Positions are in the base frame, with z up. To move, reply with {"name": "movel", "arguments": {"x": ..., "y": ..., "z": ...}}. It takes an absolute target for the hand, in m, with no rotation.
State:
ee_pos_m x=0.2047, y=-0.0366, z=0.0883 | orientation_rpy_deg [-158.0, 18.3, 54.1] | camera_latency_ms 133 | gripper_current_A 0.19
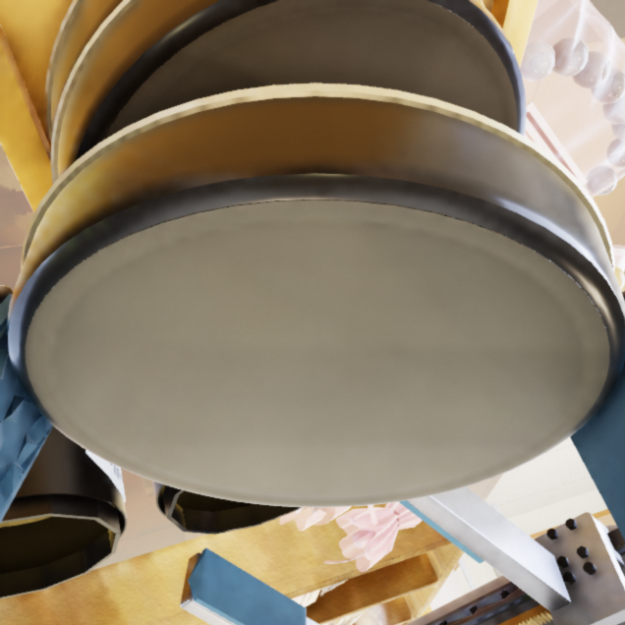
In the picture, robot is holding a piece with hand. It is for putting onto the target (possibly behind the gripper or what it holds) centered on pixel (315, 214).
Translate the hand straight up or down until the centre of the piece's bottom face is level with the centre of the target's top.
{"name": "movel", "arguments": {"x": 0.2047, "y": -0.0366, "z": 0.0695}}
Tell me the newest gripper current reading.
0.19 A
